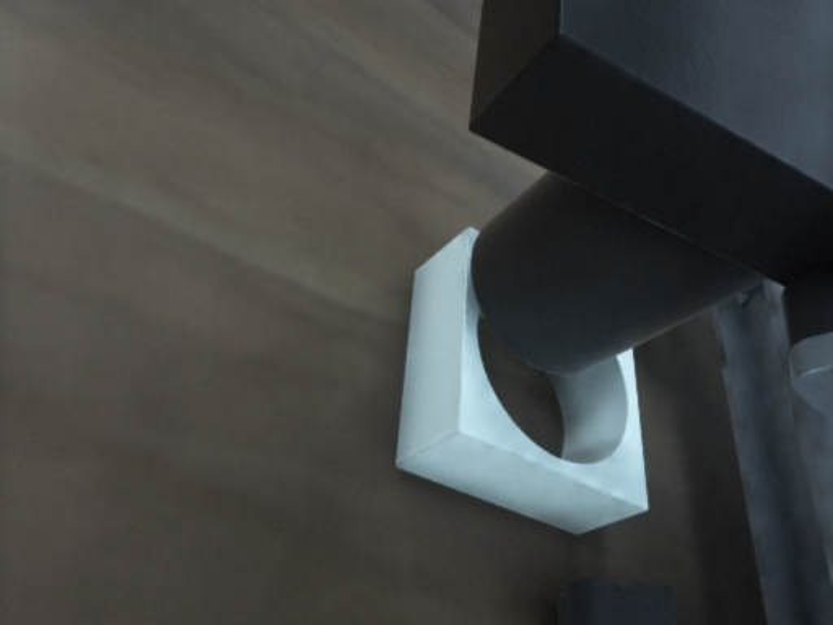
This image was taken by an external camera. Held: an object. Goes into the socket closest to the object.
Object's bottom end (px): (544, 290)
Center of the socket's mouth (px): (557, 364)
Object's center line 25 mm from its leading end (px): (630, 233)
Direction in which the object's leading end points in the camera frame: [-0.48, 0.38, 0.79]
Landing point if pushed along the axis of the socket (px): (529, 301)
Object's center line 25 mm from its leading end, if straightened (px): (640, 226)
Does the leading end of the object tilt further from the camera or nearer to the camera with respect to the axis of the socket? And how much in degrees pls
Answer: Further, 9°
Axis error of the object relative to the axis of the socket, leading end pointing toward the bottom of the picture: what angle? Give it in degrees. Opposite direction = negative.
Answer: -1
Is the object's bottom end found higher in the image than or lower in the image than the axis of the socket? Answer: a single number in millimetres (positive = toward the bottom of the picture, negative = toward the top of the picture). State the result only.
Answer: -14
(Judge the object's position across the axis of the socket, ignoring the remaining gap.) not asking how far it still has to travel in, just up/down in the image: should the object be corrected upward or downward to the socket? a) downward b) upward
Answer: a
